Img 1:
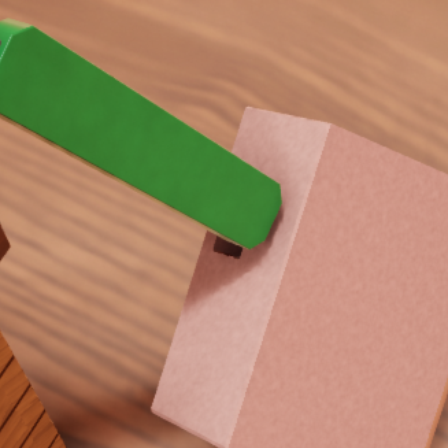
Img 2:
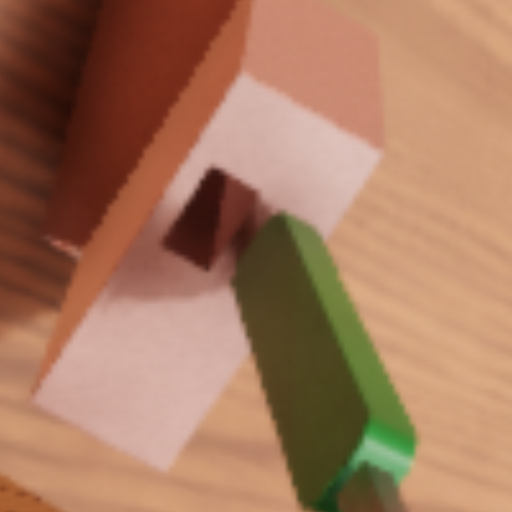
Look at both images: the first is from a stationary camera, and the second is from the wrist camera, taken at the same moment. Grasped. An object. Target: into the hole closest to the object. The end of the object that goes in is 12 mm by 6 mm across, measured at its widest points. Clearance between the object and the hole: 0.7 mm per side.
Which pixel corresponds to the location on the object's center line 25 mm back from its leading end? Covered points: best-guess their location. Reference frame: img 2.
(302, 329)

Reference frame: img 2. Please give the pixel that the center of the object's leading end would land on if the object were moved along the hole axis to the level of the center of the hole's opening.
(272, 242)

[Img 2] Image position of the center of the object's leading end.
(271, 250)

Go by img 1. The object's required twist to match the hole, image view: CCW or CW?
CCW

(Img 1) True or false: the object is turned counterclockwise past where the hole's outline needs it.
False

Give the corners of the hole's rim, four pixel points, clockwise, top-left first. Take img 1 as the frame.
(235, 177), (262, 185), (239, 260), (212, 250)

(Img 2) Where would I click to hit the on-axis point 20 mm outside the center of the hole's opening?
(197, 285)

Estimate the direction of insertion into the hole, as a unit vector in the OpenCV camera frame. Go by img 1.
[0.68, 0.19, 0.70]

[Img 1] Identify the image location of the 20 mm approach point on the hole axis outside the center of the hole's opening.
(149, 189)

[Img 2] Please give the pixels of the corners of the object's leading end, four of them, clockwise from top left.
(273, 208), (312, 230), (269, 292), (230, 270)

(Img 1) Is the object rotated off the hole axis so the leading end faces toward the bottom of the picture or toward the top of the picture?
down

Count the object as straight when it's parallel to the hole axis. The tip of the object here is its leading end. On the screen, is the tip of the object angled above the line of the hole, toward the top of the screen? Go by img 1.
No

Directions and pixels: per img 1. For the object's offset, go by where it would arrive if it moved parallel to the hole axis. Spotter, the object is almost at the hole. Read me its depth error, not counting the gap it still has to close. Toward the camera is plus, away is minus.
+8.5 mm

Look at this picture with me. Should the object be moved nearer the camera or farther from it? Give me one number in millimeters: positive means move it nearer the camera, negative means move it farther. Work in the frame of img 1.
-8.5 mm

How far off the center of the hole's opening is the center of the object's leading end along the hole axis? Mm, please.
2.5 mm

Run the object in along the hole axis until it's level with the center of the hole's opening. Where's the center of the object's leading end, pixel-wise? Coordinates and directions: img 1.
(271, 220)

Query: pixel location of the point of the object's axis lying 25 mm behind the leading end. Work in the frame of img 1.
(168, 162)

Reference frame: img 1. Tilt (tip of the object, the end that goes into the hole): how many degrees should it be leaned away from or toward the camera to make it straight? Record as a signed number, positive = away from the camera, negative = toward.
-7°

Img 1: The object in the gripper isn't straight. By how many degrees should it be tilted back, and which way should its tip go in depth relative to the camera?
7°, tip toward the camera

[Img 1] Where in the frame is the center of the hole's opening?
(237, 218)

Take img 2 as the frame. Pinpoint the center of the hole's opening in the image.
(209, 219)

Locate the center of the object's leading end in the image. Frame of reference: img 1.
(261, 217)
